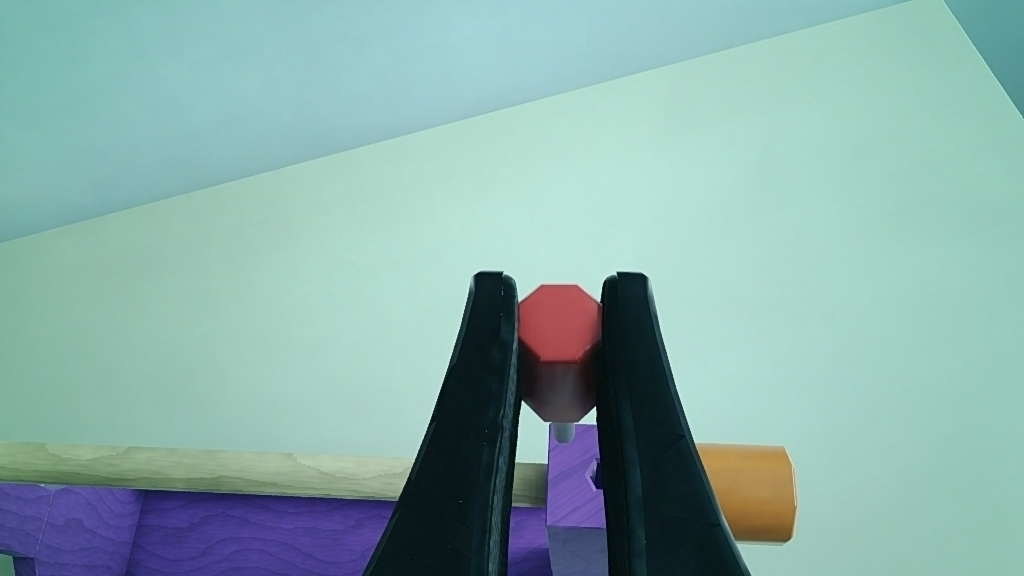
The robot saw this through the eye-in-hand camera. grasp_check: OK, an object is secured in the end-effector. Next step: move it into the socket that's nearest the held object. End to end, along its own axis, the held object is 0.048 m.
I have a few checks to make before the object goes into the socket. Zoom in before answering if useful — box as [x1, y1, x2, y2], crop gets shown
[490, 360, 680, 550]
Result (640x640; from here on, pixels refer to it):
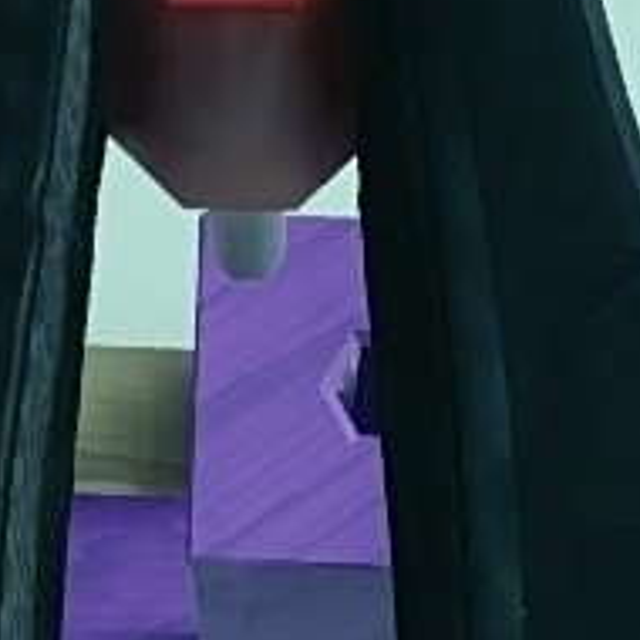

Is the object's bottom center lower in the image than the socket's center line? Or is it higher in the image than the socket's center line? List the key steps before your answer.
Bottom at (249, 264), socket at (385, 388)
Gap along the axis ≈ 20.4 mm
Pushed straight in, it lands at (251, 353)
Its miss has a component of 36.3 px toward the top of the picture
Scale that way ≈ 15.95 px/mm
Offset = 36.3 / 15.95 = 2.3 mm
=> Higher

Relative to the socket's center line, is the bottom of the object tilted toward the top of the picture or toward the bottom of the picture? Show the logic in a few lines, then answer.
Bottom at (249, 264)
30 mm back along its center line: (239, 42)
If it were straight, that would be at (245, 90)
The difference has a component of 49.0 px toward the top of the picture
At about 20.14 px/mm, that's 49.0 / 20.14 = 2.4 mm
Its rear end leans asin(2.4 / 30) = 5° that way, so its bottom points toward the bottom of the picture
=> Down

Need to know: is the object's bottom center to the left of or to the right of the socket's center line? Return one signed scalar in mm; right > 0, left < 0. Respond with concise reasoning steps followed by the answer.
Bottom at (249, 264), socket at (385, 388)
Gap along the axis ≈ 20.4 mm
Pushed straight in, it lands at (251, 353)
Its miss has a component of 132.7 px left
Scale that way ≈ 16.08 px/mm
Offset = 132.7 / 16.08 = 8.3 mm
=> -8.3

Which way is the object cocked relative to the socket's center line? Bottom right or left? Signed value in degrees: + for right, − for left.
0
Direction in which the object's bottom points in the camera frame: [0.07, 0.50, 0.86]
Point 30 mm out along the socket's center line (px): (405, 255)
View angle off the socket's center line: 13°
